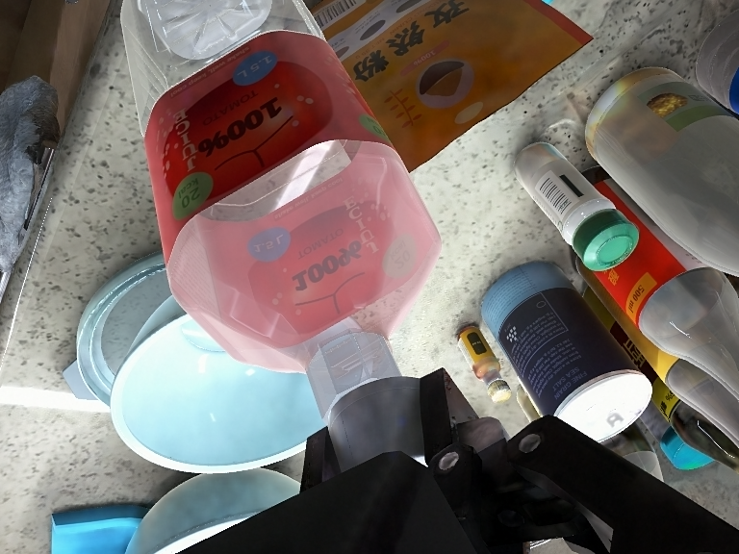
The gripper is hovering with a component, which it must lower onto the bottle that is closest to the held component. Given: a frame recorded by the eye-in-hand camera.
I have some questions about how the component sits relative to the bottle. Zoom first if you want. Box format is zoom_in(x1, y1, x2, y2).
zoom_in(300, 310, 480, 490)
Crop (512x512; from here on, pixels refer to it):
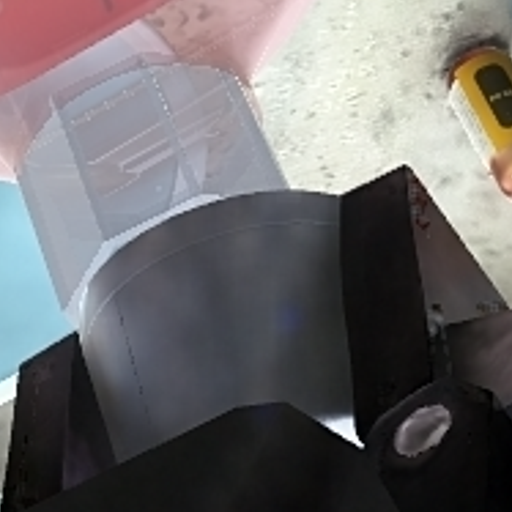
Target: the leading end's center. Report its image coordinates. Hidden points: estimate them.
[238, 289]
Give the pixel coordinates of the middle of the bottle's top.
[193, 284]
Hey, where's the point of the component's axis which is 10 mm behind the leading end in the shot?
[262, 375]
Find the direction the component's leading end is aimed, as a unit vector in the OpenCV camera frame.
[-0.22, -0.71, 0.67]
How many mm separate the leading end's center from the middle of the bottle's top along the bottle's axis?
4.7 mm
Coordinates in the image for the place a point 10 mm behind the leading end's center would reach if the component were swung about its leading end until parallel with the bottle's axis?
[272, 369]
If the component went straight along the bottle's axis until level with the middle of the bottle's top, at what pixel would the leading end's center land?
[223, 253]
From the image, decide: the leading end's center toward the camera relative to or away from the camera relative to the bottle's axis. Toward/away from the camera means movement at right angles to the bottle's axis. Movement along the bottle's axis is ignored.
Toward
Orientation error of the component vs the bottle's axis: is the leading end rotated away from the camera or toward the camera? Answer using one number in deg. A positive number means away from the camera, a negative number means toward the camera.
-3
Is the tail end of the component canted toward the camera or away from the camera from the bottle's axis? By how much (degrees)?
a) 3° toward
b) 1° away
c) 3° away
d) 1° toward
c
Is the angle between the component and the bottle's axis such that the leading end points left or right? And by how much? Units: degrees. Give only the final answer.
Right, 6°
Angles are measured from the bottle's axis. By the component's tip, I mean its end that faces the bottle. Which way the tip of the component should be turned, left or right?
It should be turned to the left.
